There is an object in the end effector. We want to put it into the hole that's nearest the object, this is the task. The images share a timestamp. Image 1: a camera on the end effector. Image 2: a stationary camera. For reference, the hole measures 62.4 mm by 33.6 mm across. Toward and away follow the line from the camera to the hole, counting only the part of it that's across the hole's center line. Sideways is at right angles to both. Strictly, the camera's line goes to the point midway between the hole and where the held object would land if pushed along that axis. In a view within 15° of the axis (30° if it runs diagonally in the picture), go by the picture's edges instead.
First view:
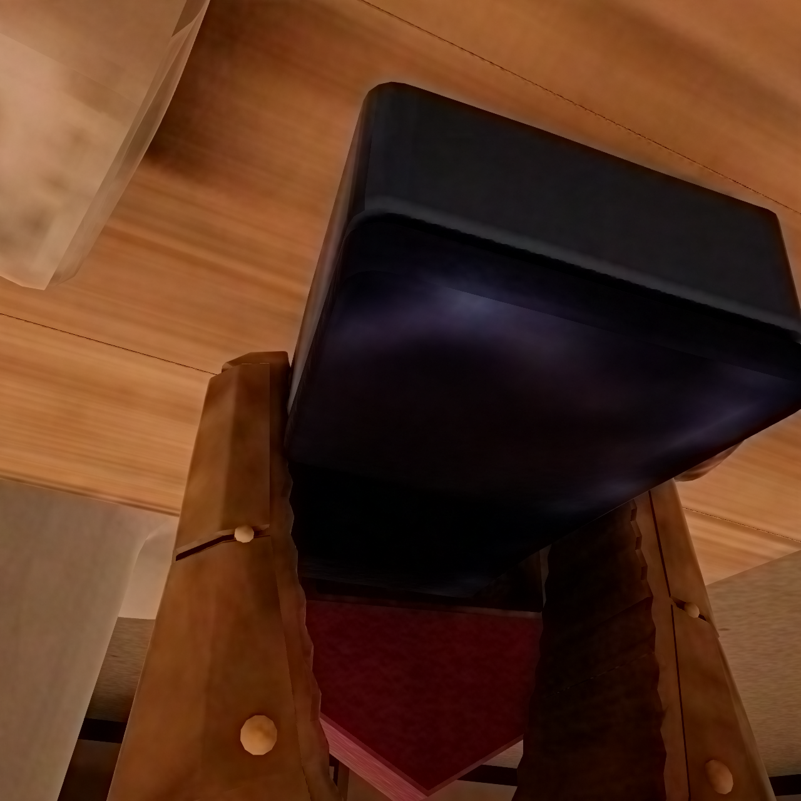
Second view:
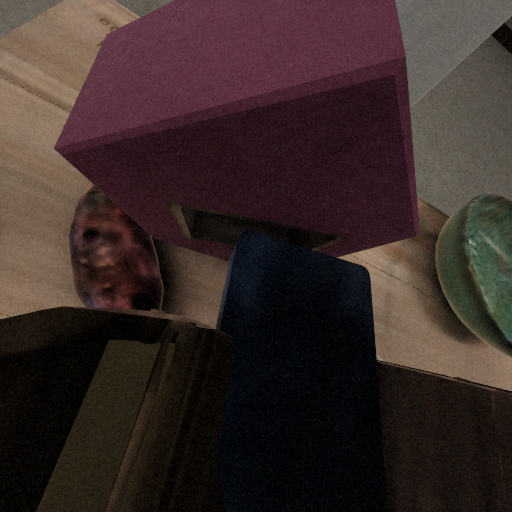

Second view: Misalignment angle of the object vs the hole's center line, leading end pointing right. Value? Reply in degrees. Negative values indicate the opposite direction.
5
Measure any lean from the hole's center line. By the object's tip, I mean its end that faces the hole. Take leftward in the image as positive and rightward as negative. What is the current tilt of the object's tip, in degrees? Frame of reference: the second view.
-5°
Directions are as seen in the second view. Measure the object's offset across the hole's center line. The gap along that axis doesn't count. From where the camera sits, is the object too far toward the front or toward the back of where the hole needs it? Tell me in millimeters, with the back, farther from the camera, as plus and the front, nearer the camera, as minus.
+5.4 mm
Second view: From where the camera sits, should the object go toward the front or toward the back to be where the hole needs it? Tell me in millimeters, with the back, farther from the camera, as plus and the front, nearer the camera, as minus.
-5.4 mm
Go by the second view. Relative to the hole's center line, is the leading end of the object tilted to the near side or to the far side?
far side
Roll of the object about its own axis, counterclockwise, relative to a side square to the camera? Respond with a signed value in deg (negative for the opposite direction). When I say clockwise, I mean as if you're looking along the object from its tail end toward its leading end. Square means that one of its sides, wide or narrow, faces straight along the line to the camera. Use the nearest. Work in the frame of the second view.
-26
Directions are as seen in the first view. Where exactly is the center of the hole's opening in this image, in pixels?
[432, 543]
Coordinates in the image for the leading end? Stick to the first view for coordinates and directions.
[367, 531]
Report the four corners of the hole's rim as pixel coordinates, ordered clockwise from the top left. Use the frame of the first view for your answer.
[327, 478], [536, 500], [544, 612], [314, 592]
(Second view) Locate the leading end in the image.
[294, 258]
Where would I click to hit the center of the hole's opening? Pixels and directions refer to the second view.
[256, 237]
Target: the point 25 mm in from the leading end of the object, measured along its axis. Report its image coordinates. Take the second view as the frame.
[287, 312]
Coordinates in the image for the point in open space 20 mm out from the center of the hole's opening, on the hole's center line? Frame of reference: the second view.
[253, 280]
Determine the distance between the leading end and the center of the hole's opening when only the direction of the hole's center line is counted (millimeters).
7.4
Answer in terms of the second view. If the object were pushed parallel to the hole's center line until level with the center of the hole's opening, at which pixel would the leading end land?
[294, 243]
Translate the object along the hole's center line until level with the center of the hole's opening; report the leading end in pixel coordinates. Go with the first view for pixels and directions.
[364, 542]
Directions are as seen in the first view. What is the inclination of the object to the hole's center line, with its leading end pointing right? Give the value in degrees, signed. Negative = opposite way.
-9
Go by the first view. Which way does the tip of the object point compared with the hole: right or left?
Left
